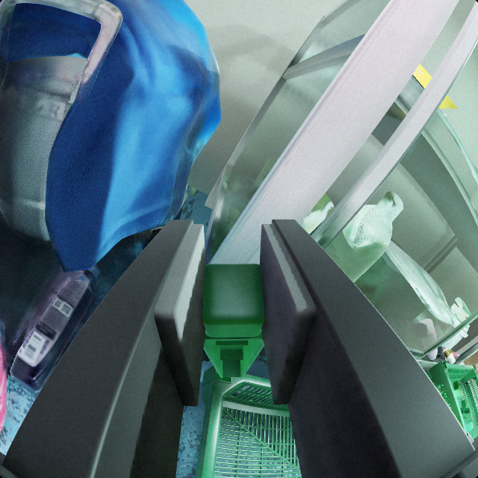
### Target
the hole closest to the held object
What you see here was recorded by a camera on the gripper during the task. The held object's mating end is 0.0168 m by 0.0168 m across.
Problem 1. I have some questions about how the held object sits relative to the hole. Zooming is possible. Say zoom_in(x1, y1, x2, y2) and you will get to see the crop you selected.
zoom_in(200, 320, 300, 420)
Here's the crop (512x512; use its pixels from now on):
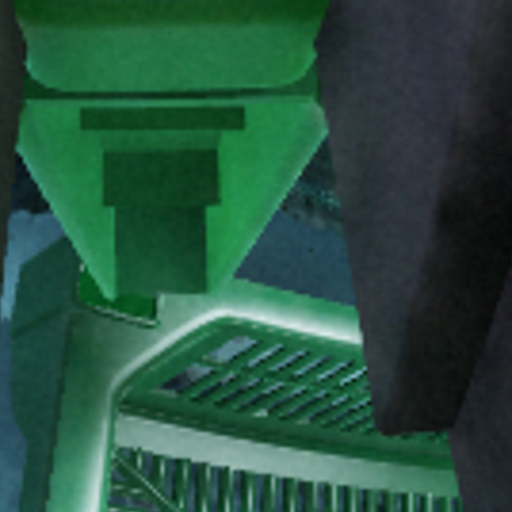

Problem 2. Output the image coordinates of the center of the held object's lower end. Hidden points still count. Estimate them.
[160, 255]

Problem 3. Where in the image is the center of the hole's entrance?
[121, 273]

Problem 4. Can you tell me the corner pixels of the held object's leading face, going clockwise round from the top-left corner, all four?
[118, 217], [200, 216], [203, 294], [119, 295]

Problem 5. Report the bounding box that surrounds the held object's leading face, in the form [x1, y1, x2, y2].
[118, 216, 203, 295]

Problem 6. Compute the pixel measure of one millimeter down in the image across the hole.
4.5

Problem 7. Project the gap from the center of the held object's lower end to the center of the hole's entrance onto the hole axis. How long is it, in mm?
19 mm

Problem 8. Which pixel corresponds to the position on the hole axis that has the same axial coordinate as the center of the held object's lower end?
[161, 249]

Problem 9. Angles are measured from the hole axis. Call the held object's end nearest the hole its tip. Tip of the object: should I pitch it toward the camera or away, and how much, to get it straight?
Toward, 30°

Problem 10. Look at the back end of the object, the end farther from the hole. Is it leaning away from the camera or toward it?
Toward it

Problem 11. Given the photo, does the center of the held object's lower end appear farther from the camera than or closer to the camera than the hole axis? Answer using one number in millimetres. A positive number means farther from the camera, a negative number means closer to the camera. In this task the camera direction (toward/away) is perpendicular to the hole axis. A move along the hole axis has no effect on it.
-1

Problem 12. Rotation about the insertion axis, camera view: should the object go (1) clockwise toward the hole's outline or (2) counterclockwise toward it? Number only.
1

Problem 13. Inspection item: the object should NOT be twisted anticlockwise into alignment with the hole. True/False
True
